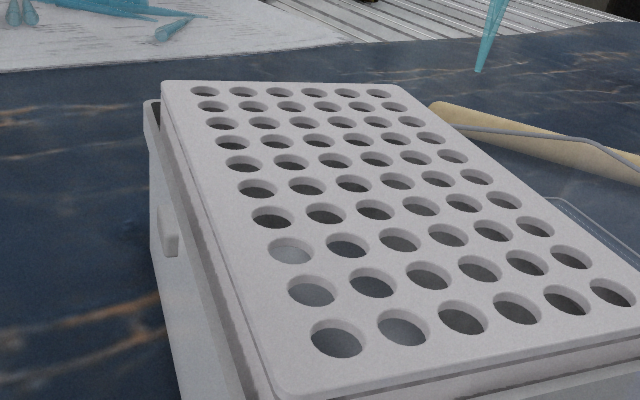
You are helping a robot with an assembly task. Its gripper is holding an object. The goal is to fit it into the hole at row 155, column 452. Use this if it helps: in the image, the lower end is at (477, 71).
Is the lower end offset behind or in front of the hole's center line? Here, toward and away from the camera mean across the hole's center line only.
behind

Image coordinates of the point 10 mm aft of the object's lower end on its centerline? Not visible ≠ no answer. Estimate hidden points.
(490, 30)

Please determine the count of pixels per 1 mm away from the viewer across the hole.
1.6

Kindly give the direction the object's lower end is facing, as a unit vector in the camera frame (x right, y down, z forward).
[-0.15, 0.84, 0.52]

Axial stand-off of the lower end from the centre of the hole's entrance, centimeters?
1.96 cm

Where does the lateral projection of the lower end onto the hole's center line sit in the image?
(475, 79)

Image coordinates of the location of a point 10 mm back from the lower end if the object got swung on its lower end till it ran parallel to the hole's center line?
(489, 29)
